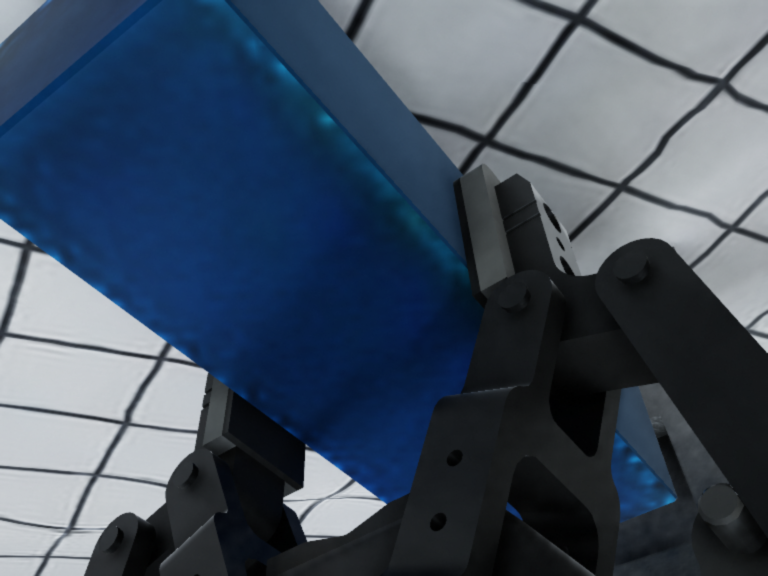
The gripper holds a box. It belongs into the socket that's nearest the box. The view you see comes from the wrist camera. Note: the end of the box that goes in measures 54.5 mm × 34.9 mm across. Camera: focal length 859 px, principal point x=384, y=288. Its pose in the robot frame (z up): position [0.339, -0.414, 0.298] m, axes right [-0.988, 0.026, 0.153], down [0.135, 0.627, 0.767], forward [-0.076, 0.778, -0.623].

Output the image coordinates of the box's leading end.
x=562, y=483

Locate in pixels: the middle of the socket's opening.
x=586, y=506

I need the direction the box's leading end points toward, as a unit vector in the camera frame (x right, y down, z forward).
[0.59, 0.57, 0.57]

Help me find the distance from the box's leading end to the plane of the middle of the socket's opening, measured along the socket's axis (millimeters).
20.0 mm

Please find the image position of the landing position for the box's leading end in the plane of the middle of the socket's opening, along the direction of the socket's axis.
x=587, y=506

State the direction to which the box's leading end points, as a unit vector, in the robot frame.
[-0.55, 0.82, 0.17]

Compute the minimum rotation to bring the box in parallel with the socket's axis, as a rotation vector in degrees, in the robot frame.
[-9, -5, -6]

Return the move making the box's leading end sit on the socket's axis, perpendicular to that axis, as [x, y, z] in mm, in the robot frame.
[0.1, 0.1, -0.1]

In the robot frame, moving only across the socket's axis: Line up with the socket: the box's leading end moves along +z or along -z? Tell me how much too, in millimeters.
-z, 0.1 mm

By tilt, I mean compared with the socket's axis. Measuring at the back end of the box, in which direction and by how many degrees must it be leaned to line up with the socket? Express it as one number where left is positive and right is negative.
-7°

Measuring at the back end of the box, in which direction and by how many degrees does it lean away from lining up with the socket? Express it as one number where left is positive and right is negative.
+7°

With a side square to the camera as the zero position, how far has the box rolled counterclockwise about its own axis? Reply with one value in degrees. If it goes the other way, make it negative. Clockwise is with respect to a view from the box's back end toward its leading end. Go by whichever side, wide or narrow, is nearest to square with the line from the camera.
-29

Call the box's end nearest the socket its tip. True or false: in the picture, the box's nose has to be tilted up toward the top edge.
True

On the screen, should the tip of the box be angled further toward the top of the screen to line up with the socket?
Yes

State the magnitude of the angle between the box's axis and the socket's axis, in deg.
11 degrees
